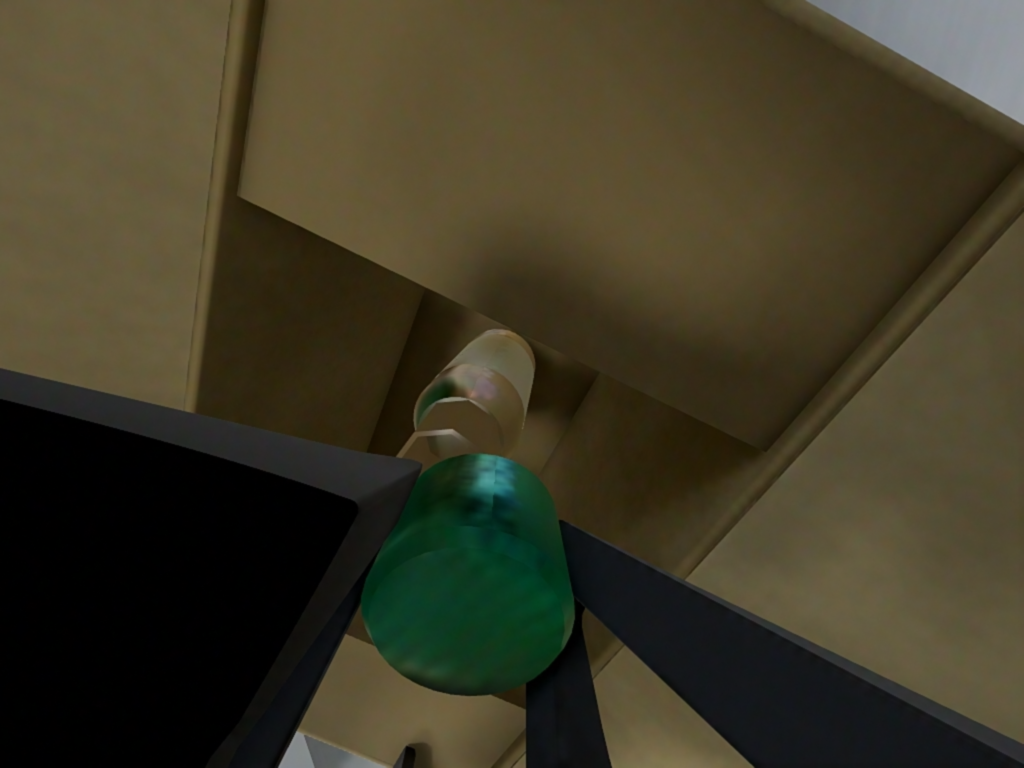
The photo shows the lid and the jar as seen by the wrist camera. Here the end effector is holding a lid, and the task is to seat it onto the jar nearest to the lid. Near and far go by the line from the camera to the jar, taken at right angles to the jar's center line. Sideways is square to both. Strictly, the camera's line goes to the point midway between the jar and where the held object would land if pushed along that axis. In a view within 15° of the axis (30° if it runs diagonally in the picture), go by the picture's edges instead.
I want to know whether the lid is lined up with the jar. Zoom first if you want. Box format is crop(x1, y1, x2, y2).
crop(330, 290, 750, 710)
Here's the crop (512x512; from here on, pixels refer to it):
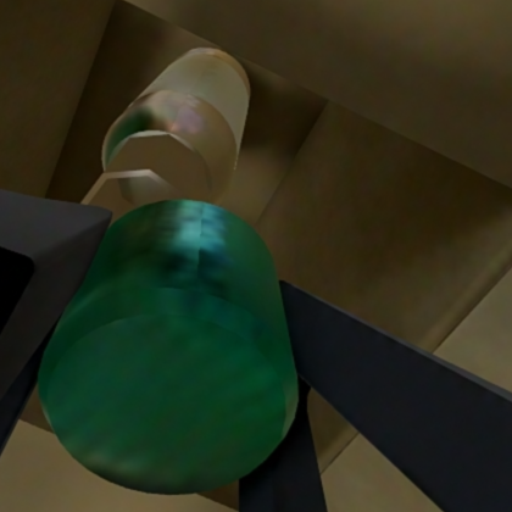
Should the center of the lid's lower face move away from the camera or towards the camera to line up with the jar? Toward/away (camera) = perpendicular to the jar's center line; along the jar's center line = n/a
away
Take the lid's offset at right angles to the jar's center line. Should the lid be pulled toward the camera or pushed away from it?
pushed
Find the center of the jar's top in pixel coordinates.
[137, 221]
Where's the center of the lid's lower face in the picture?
[183, 284]
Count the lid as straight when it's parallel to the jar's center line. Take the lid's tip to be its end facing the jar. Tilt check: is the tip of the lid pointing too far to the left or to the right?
left
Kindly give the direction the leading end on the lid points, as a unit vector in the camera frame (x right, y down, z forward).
[-0.02, -0.29, 0.96]
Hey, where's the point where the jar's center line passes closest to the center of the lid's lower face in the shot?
[101, 295]
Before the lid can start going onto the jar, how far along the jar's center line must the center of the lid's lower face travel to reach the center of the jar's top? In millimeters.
22.2 mm
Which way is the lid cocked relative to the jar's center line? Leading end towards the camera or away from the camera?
away
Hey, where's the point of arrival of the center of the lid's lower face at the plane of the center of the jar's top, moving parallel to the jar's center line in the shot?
[202, 211]
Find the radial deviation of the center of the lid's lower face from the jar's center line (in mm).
14.9 mm
